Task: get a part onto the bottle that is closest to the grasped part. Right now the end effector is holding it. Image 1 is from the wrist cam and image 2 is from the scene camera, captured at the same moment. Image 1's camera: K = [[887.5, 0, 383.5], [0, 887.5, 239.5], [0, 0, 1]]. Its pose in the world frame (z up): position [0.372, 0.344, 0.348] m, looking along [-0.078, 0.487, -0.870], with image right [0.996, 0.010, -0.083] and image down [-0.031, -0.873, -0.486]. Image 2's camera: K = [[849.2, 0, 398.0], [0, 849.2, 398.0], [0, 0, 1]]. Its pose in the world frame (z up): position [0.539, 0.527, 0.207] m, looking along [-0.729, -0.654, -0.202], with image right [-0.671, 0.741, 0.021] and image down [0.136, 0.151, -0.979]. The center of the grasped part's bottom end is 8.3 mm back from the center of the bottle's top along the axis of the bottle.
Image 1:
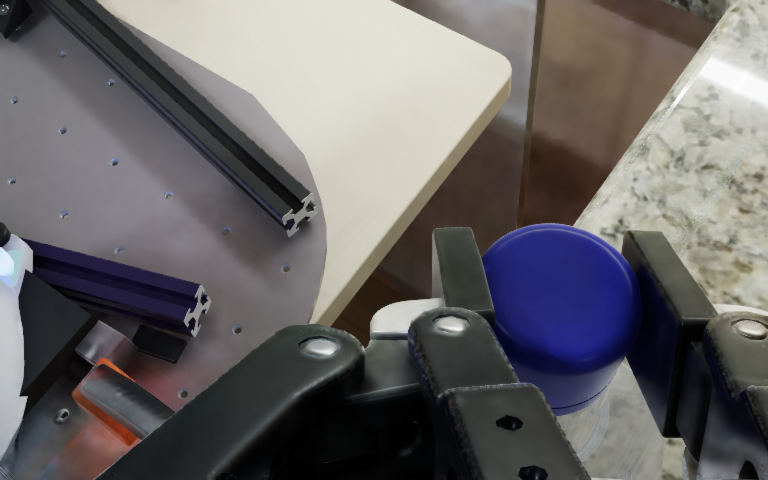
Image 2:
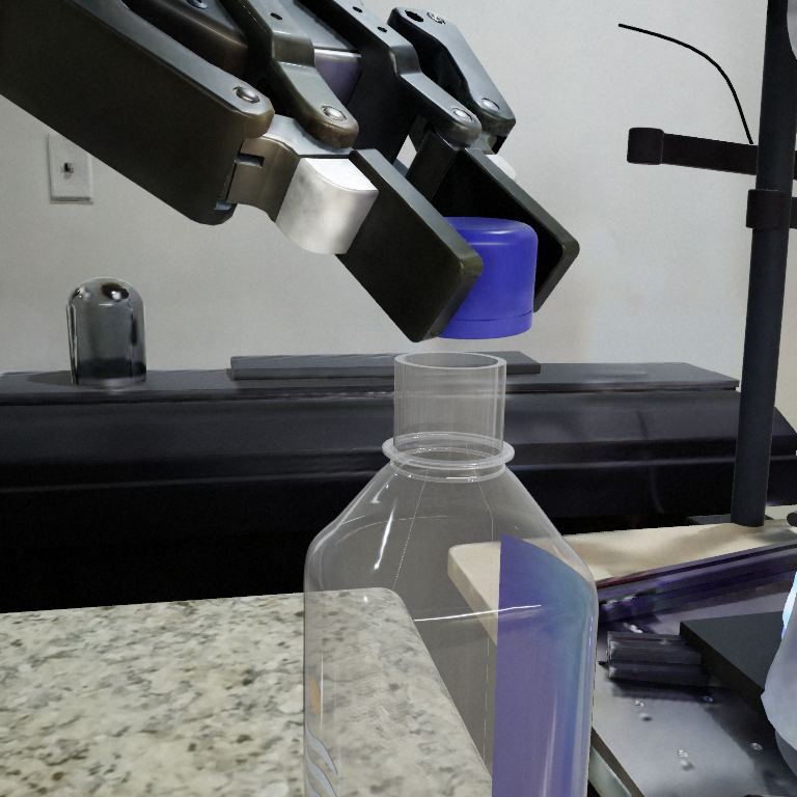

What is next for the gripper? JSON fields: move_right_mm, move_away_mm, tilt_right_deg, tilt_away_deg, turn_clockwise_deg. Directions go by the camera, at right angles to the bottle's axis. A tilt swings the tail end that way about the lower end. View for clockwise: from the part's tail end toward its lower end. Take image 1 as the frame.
{"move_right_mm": 2.3, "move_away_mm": -1.7, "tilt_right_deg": -4, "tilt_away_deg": -5, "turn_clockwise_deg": 0}
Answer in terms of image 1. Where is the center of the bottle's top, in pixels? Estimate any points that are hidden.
(546, 370)
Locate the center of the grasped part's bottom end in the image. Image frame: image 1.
(539, 344)
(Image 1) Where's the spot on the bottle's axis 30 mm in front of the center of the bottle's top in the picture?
(559, 307)
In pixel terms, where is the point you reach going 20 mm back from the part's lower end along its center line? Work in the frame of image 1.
(557, 293)
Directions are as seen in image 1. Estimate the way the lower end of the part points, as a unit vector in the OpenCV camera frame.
[-0.01, 0.55, 0.84]
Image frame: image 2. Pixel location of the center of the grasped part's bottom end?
(464, 323)
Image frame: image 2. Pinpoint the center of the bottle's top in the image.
(450, 359)
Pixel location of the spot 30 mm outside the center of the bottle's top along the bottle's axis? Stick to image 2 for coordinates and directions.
(455, 224)
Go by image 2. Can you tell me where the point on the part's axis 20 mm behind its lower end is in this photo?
(467, 233)
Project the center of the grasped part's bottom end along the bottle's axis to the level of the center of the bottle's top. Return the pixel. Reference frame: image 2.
(463, 360)
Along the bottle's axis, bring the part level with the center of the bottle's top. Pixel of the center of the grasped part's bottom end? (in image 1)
(536, 360)
